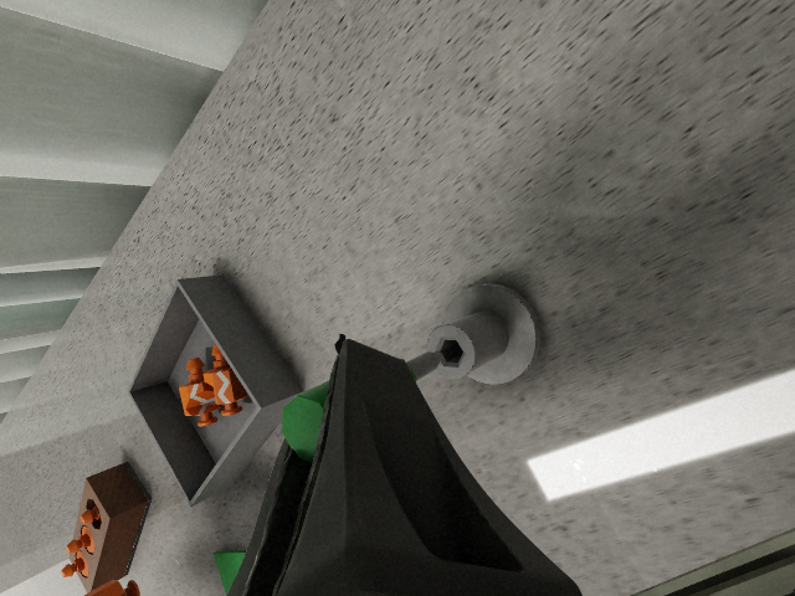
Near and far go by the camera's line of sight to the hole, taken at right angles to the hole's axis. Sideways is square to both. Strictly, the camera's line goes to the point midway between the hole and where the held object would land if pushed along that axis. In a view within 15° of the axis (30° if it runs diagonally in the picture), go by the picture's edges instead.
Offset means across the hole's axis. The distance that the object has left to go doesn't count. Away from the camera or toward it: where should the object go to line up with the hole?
Away from it
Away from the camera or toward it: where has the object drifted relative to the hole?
Toward it
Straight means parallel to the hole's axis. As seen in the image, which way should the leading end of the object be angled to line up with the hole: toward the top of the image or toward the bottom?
bottom
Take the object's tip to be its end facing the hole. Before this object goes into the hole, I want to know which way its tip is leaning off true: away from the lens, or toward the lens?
Away from the lens
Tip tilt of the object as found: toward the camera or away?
As found, the tip is tilted 4.2° away from the camera.
